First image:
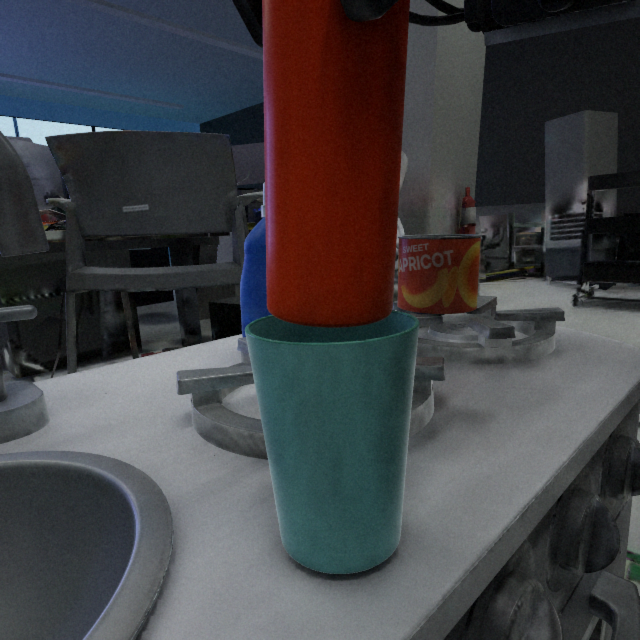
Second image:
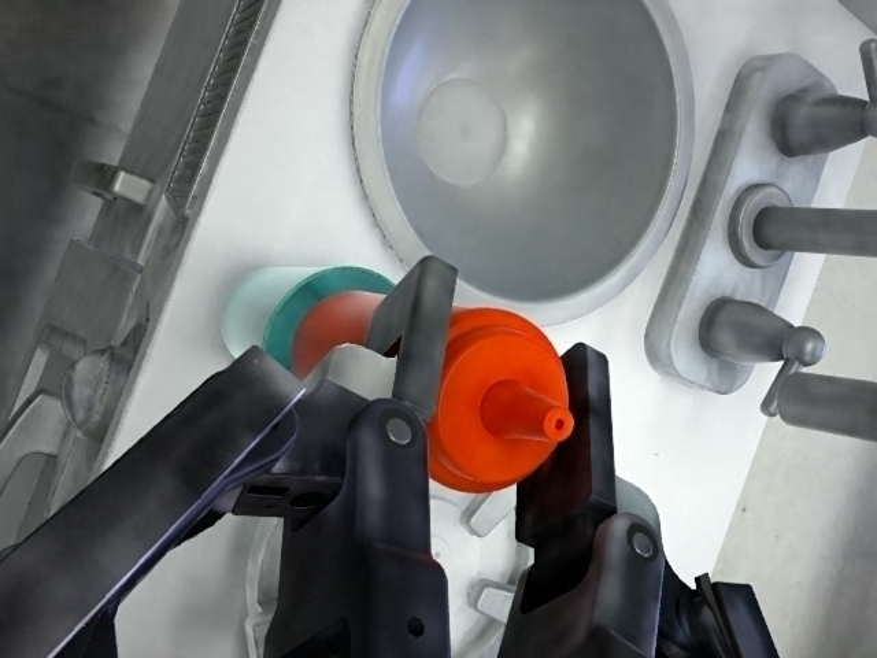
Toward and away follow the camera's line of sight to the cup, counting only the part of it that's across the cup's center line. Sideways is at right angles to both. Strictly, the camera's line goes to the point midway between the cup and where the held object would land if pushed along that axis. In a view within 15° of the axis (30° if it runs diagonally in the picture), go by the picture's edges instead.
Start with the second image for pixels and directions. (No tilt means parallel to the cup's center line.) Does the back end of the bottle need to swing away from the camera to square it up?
Yes
